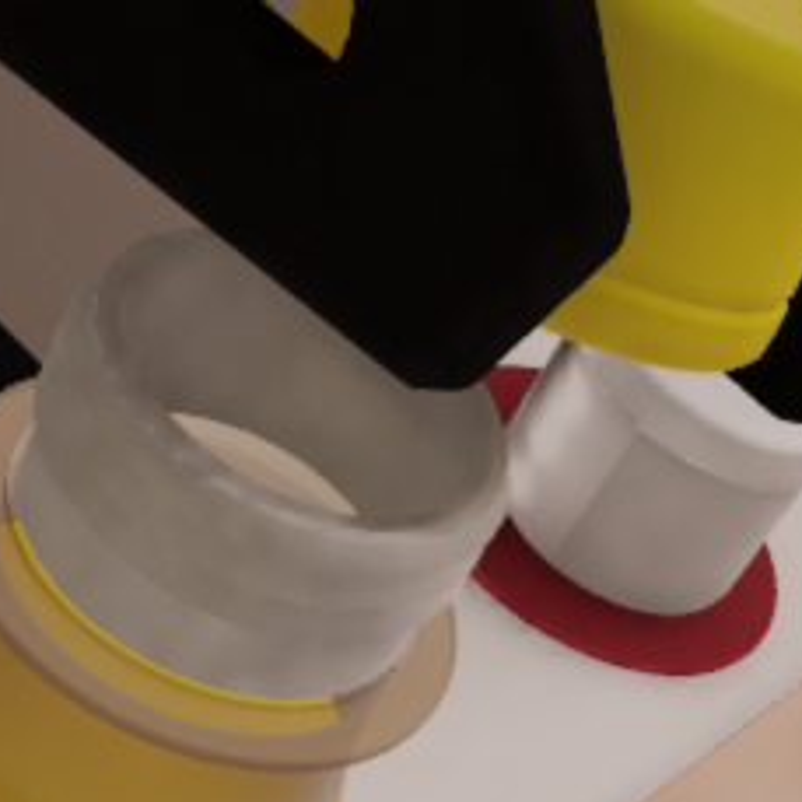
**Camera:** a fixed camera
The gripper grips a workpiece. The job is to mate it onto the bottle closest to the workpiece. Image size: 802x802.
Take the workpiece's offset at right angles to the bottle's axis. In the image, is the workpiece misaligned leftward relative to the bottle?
No
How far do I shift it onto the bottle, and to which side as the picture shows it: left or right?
6.0 mm to the left
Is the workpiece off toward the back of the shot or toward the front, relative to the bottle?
Toward the back
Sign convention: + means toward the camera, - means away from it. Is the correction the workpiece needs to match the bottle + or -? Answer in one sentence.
The correction is +.
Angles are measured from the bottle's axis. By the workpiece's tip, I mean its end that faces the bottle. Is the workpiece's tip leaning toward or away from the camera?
It's leaning toward the camera.
